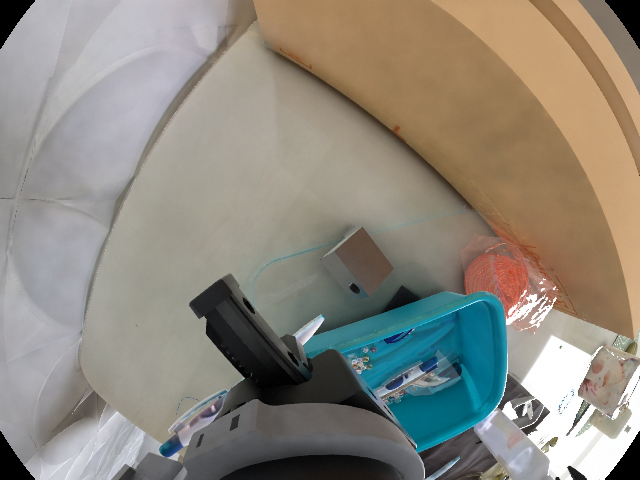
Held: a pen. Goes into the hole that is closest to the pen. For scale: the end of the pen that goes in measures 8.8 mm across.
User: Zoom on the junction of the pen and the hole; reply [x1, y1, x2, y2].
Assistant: [280, 270, 380, 370]
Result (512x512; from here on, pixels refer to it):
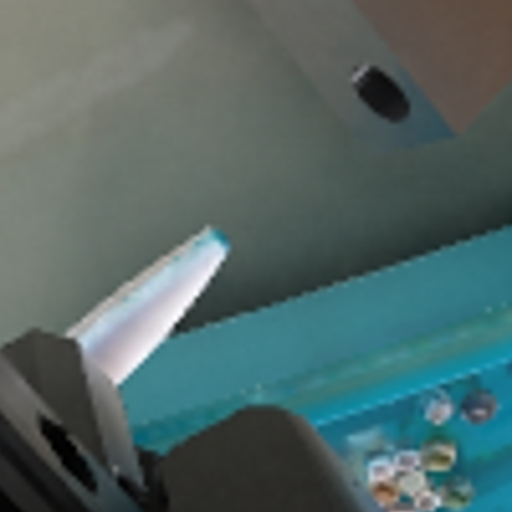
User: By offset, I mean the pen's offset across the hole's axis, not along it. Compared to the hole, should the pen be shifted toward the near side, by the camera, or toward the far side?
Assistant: Toward the near side, 3 mm.
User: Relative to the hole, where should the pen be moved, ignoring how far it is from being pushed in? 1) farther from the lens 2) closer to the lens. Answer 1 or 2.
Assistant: 2
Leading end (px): (221, 236)
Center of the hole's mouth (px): (380, 93)
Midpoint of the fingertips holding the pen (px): (32, 401)
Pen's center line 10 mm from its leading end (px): (167, 287)
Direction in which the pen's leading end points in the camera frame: [0.68, -0.54, 0.50]
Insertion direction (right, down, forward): [0.67, -0.53, 0.52]
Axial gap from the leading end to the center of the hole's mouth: 3.0 cm
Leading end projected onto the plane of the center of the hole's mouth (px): (363, 94)
